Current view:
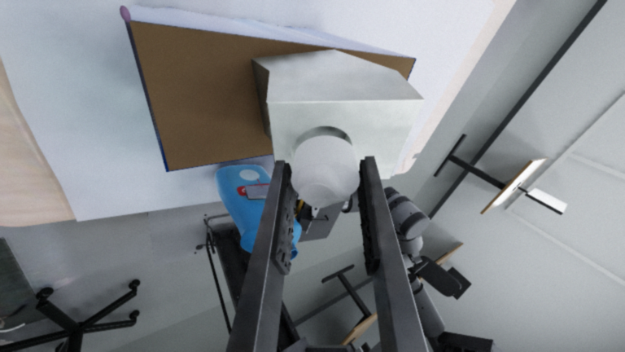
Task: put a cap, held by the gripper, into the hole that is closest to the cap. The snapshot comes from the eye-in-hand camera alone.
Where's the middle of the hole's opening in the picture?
[321, 152]
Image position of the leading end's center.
[325, 158]
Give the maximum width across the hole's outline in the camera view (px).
62 px
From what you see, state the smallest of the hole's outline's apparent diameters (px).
47 px
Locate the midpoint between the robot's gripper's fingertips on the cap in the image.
[325, 176]
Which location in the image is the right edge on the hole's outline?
[352, 146]
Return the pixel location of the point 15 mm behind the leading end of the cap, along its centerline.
[325, 182]
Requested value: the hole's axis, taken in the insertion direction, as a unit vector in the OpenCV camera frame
[-0.10, -0.73, 0.68]
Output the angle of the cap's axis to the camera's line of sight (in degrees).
47°
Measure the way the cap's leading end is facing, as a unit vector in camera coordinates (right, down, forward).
[0.04, -0.79, 0.62]
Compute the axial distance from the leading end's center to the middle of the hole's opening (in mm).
11 mm
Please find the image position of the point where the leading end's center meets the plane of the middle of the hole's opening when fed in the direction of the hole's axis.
[322, 145]
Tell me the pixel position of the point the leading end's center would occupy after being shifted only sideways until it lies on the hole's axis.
[324, 166]
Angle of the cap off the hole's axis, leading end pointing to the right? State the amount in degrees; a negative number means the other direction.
9
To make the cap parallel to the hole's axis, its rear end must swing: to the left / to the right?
Right
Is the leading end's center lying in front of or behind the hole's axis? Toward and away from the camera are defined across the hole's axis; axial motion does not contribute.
In front
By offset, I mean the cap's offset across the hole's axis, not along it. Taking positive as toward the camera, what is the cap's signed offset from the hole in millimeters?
+5 mm
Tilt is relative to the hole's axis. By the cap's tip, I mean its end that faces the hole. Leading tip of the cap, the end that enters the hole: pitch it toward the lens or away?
Away
